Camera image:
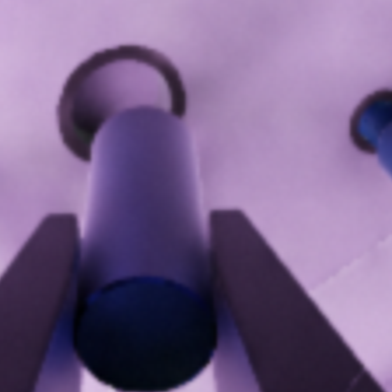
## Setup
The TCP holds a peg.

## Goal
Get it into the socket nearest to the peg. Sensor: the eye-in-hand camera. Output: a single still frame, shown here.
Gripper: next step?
Swing the peg's rear end 15° right, pivoting on its leading end. Move the peg 0.16 cm up in the image. Then guide it straight in.
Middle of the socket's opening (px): [122, 109]
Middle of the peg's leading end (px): [144, 153]
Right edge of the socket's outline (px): [172, 102]
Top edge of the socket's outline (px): [120, 60]
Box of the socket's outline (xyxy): [71, 60, 171, 156]
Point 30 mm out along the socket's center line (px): [175, 190]
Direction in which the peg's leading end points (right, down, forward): [-0.06, -0.46, 0.89]
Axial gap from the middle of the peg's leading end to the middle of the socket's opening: 1.41 cm
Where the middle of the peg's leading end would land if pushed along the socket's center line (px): [121, 118]
